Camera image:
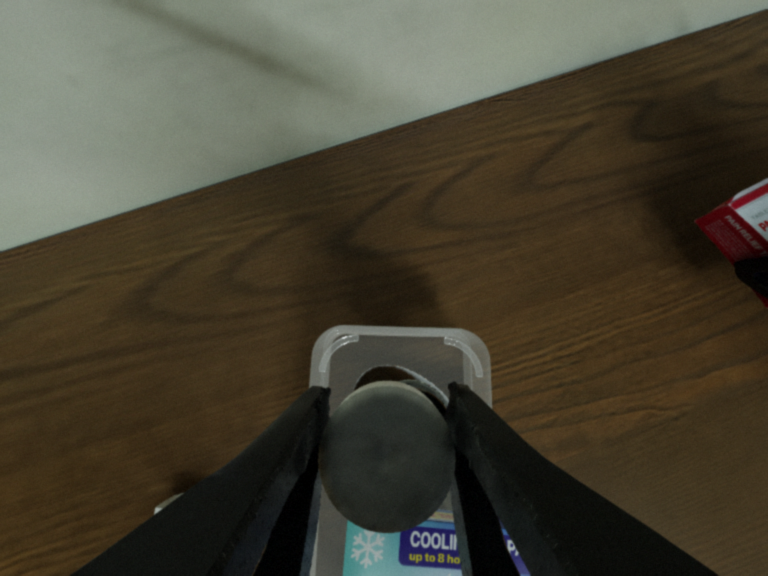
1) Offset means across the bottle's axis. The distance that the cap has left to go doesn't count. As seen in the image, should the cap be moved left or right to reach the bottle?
Right

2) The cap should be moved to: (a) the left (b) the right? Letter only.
b

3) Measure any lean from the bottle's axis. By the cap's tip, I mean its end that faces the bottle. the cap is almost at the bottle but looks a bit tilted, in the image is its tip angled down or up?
its tip is angled up.

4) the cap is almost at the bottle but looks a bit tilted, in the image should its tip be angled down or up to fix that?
its tip should be angled down.
